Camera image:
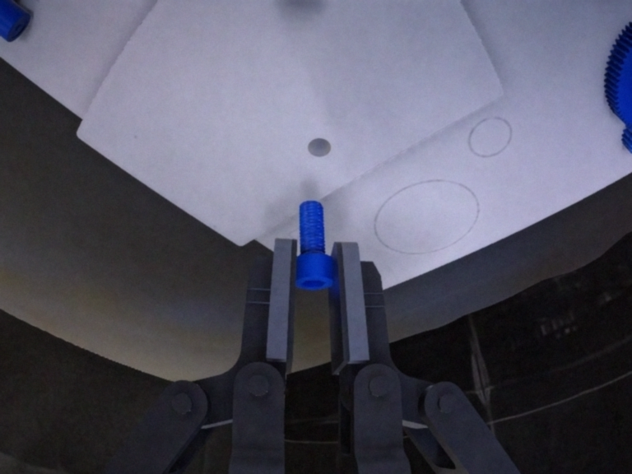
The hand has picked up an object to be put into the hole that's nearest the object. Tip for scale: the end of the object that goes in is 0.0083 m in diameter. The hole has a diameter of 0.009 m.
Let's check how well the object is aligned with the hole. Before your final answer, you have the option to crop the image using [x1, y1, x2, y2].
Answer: [210, 100, 410, 300]
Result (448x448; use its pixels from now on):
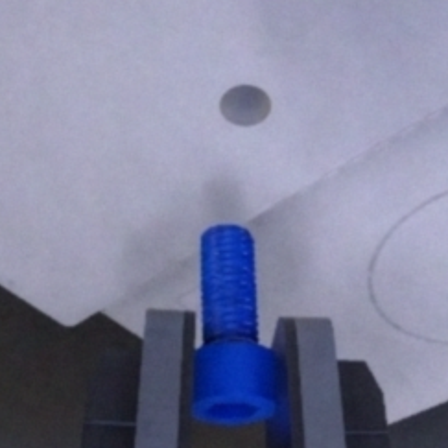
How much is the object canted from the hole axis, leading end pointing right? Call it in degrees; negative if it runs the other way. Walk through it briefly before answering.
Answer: Leading end at [227, 238]
20 mm back along its center line: [231, 356]
If it were straight, that would be at [225, 341]
The difference has a component of 6.5 px right
At about 7.08 px/mm, that's 6.5 / 7.08 = 0.9 mm
Its tail end leans asin(0.9 / 20) = 3° that way, so its leading end points left
Final answer: -3
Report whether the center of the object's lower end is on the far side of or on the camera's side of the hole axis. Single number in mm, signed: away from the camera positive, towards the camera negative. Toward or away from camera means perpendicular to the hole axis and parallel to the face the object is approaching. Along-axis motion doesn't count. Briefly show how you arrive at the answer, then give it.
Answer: Leading end at [227, 238], hole at [245, 106]
Gap along the axis ≈ 27.5 mm
Pushed straight in, it lands at [229, 132]
Its miss has a component of 25.8 px away from the camera
Scale that way ≈ 4.44 px/mm
Offset = 25.8 / 4.44 = 5.8 mm
Final answer: 5.8
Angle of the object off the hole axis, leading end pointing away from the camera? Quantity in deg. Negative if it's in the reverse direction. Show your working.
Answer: If it were straight, the object would be seen about 45° from end-on
It's seen about 58° from end-on
Its tail end leans 58 - 45 = 13° away from the camera, so its leading end points towards the camera
Final answer: -13
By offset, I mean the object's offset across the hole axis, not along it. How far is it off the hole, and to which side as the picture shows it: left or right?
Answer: 2.9 mm to the left
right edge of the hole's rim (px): [270, 106]
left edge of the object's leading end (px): [200, 239]
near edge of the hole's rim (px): [245, 85]
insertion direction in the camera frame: [0.00, -0.77, 0.64]
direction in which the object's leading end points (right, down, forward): [-0.04, -0.89, 0.45]
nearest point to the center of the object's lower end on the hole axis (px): [246, 211]
